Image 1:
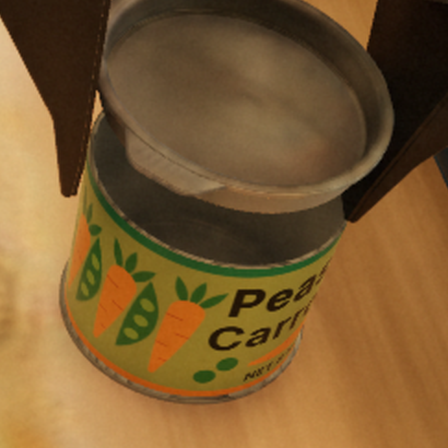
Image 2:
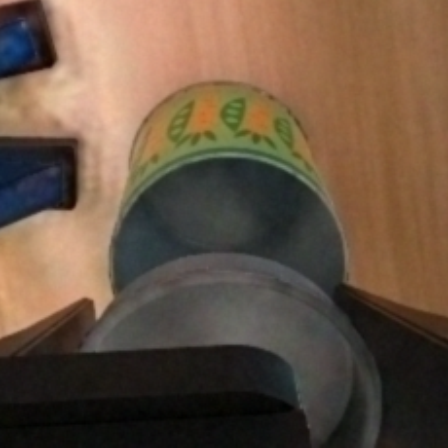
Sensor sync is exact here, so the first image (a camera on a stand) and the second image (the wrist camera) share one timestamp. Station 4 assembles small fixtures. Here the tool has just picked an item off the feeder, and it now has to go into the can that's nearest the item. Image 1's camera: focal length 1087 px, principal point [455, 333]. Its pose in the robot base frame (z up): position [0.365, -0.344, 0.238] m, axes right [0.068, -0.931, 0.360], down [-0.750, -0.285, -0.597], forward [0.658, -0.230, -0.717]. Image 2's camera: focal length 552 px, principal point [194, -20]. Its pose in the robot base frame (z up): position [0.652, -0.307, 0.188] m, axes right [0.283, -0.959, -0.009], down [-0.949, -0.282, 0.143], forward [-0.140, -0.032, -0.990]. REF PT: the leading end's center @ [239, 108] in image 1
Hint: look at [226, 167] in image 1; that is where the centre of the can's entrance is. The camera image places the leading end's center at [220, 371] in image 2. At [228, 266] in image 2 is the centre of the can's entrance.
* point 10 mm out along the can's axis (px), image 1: [235, 136]
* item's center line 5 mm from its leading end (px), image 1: [244, 92]
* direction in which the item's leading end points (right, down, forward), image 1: [-0.39, 0.56, 0.74]
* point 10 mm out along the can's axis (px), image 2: [230, 293]
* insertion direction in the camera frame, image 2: [0.01, -0.14, 0.99]
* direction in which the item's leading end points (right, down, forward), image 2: [-0.01, -0.19, 0.98]
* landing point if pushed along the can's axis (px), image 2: [217, 291]
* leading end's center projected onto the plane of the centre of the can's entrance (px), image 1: [216, 187]

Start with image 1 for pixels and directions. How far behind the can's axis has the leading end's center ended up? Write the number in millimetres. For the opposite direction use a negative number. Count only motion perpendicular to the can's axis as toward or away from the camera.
-7.9

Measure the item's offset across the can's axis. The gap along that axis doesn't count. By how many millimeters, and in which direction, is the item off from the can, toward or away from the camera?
7.9 mm toward the camera

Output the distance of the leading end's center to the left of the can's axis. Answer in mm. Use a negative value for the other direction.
0.9

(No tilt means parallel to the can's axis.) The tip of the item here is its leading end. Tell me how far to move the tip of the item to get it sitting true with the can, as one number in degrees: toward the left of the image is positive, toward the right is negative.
-1.7°

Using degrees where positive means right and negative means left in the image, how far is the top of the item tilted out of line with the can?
1.7°

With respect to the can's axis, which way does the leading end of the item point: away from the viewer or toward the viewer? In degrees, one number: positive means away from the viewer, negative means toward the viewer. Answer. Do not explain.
2.4

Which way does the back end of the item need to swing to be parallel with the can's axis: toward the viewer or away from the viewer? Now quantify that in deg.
away, 2.4°
